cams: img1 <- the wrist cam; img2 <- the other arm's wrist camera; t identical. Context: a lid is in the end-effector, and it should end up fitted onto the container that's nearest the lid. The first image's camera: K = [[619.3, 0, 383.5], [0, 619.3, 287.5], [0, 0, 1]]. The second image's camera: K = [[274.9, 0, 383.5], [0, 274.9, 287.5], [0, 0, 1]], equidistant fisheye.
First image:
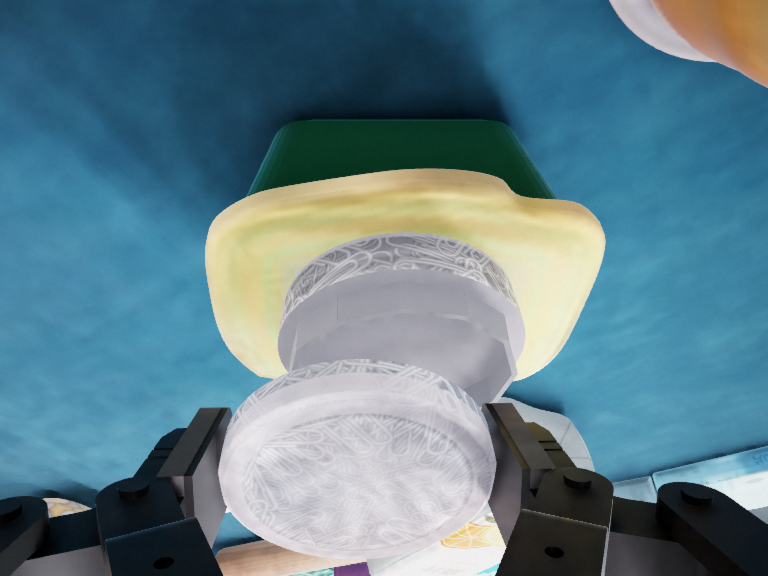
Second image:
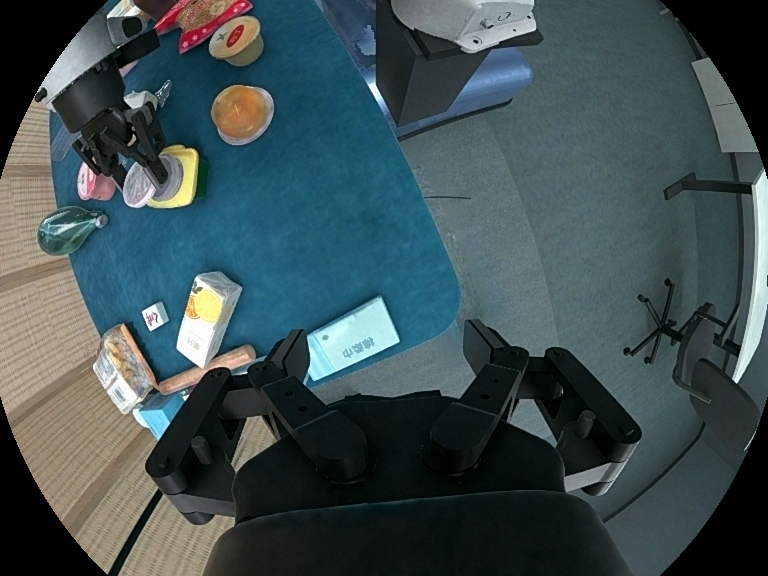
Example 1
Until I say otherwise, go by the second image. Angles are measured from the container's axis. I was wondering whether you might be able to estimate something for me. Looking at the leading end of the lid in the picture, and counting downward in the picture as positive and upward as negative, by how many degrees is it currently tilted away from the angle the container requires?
+12°

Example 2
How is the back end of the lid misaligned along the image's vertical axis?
Tilted up

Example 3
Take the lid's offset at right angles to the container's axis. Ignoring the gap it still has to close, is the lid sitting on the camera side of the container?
No

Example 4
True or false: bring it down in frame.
False

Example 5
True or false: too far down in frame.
True
